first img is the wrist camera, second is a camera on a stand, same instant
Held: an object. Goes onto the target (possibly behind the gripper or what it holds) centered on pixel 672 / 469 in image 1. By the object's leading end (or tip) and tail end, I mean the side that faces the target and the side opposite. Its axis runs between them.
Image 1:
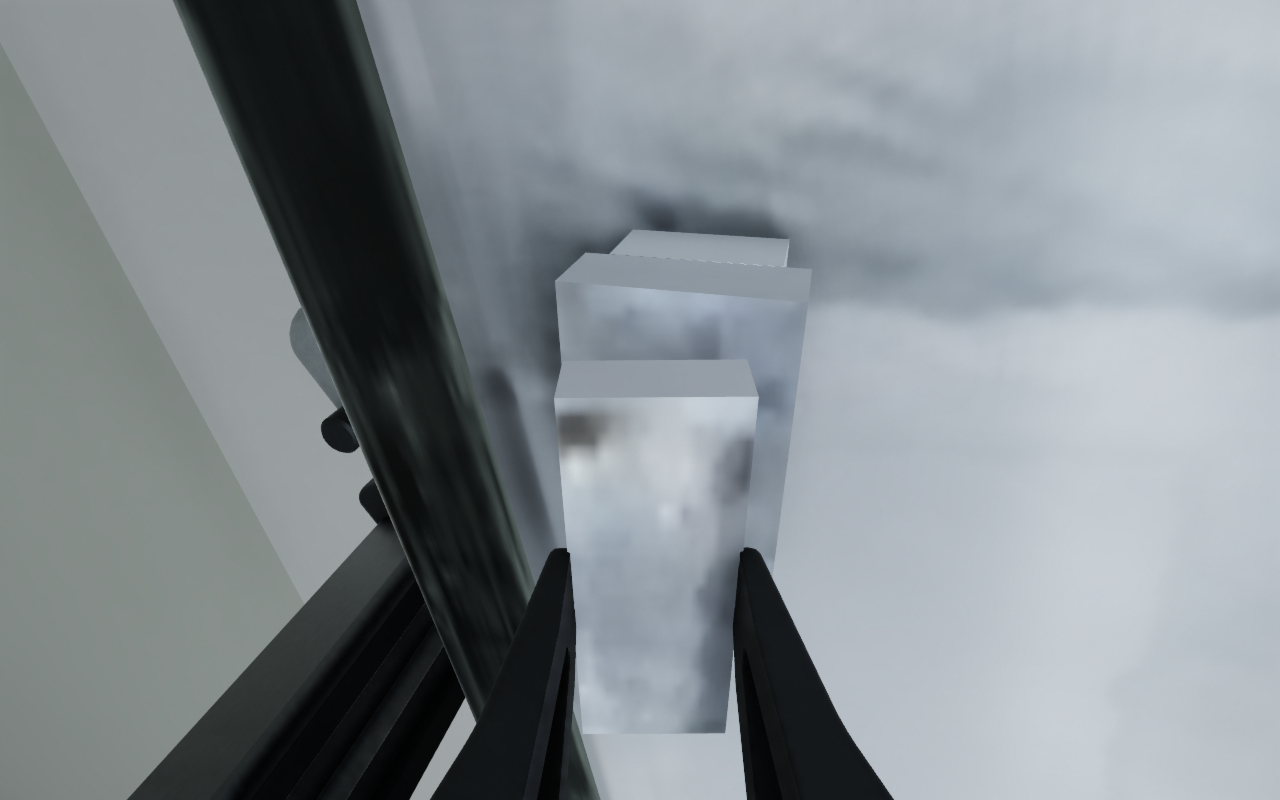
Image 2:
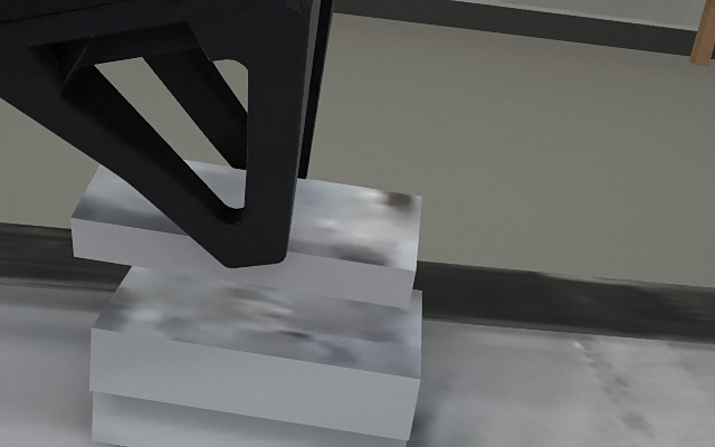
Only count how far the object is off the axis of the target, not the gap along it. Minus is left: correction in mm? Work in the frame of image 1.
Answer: -1.8 mm

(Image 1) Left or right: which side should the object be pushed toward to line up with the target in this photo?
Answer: left

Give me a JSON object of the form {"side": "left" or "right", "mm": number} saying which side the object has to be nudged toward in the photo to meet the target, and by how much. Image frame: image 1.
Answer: {"side": "left", "mm": 1.8}

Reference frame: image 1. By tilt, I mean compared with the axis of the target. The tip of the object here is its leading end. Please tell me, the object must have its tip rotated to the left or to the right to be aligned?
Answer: To the right.

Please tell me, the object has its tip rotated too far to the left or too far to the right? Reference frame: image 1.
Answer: Too far to the left.

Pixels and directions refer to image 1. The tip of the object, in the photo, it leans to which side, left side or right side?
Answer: left

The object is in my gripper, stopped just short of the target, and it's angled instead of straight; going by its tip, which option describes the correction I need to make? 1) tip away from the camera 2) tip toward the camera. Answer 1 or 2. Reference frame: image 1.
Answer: 2

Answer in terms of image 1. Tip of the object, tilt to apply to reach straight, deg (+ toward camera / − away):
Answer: 4°

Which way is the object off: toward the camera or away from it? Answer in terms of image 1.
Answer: Away from the camera, 5.9 mm.
